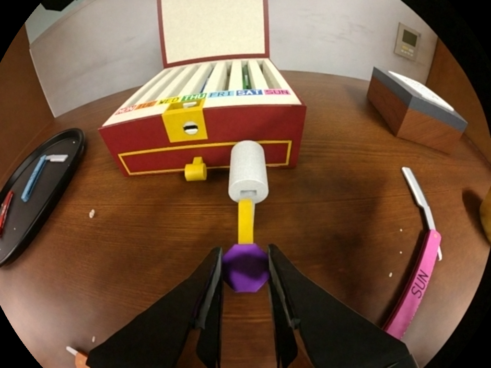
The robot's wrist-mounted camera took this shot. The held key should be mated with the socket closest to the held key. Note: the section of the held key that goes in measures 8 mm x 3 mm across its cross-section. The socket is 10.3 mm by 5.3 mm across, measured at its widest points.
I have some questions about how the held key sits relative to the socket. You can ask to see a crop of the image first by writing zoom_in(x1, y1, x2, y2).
zoom_in(190, 160, 290, 260)
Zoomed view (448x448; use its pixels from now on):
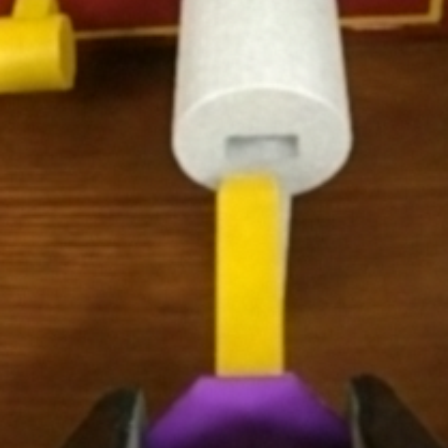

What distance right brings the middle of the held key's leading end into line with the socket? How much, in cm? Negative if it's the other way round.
0.2

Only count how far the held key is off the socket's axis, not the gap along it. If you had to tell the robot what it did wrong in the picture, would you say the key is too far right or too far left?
I'd say it's too far left.

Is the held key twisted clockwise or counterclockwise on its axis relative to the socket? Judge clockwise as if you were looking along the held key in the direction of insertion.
counterclockwise

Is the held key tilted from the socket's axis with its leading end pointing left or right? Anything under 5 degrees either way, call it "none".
none

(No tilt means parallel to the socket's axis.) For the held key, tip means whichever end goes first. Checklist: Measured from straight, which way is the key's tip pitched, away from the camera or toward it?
The tip is pitched 13° toward the camera.

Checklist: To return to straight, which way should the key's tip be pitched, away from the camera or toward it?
The tip should be pitched 13° away from the camera.
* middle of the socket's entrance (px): (262, 147)
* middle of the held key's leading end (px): (248, 176)
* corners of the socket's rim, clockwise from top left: (223, 136), (299, 133), (299, 158), (225, 160)
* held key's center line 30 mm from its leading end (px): (250, 399)
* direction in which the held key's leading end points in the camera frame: [-0.01, -0.88, 0.47]
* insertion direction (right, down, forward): [-0.01, -0.75, 0.66]
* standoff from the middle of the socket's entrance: 0.5 cm
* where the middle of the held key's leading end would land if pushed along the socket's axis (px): (248, 147)
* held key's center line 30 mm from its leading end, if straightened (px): (250, 383)
